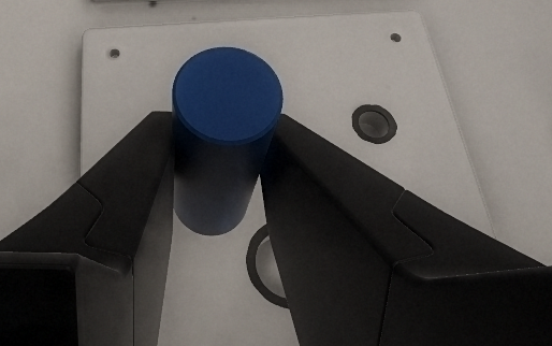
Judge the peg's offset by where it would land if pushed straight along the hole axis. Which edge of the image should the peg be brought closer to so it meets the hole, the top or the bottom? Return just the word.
bottom
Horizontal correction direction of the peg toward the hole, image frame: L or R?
R
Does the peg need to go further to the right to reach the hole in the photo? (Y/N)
Y
